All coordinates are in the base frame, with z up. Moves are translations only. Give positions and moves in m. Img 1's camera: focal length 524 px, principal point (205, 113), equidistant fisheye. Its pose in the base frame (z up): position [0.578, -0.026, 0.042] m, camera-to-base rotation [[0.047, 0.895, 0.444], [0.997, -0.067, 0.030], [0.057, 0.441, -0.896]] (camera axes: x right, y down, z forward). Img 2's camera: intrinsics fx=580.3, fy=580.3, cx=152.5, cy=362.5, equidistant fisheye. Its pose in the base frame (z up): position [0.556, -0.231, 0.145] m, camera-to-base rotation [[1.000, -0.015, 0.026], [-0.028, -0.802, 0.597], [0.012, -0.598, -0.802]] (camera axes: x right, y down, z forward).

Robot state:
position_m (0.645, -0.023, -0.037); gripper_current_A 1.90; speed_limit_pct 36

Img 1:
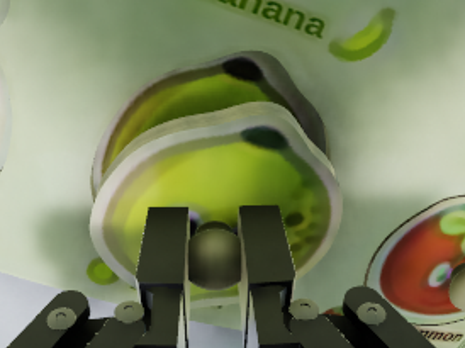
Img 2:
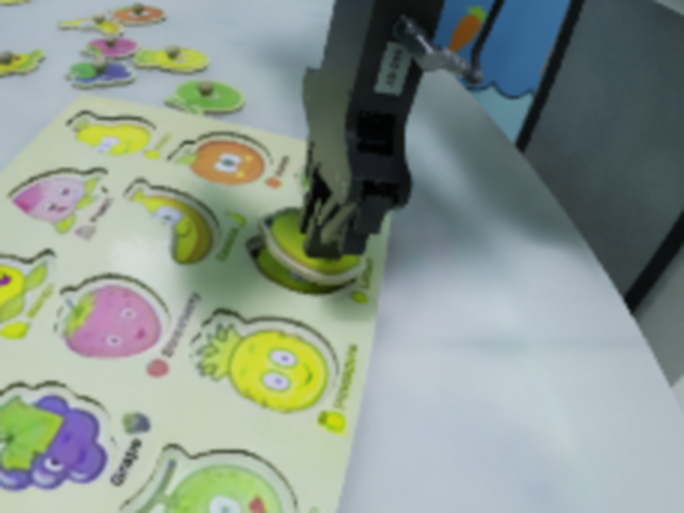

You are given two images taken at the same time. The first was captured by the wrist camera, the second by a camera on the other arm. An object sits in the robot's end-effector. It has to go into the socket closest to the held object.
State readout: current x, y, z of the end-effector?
(0.645, -0.023, -0.037)

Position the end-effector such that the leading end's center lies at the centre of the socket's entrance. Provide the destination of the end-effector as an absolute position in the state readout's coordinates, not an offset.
(0.642, -0.023, -0.045)

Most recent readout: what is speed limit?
36%

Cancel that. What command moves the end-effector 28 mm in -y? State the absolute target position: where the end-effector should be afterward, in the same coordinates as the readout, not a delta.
(0.645, -0.051, -0.037)
